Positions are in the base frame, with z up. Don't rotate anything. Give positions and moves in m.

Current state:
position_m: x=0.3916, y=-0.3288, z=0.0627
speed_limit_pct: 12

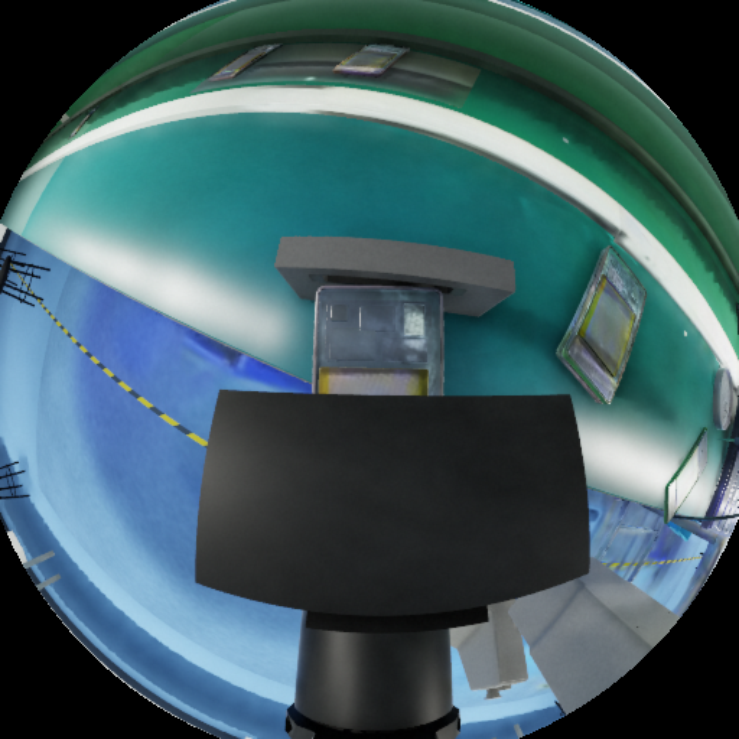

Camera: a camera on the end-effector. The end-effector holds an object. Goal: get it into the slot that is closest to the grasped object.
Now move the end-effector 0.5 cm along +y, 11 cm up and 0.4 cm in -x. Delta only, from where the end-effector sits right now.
x=-0.0040, y=0.0050, z=0.1100
